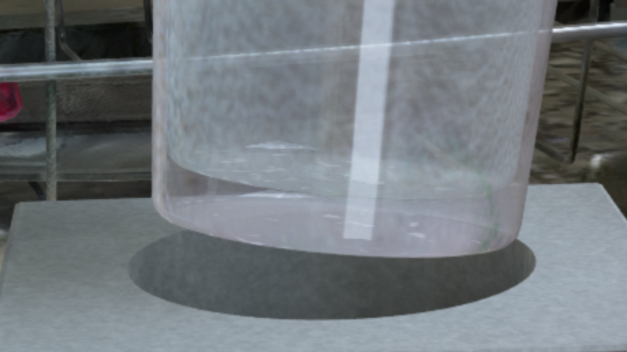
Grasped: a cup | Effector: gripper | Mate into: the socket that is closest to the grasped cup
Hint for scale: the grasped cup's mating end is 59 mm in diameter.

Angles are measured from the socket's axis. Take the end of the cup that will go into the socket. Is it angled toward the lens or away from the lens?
Toward the lens
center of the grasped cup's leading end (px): (335, 228)
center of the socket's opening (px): (332, 261)
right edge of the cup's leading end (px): (516, 242)
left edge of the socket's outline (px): (127, 265)
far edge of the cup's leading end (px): (333, 202)
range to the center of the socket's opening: 38.5 cm
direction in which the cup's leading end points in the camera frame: [-0.09, 0.98, 0.15]
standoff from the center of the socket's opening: 5.3 mm
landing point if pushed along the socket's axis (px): (336, 262)
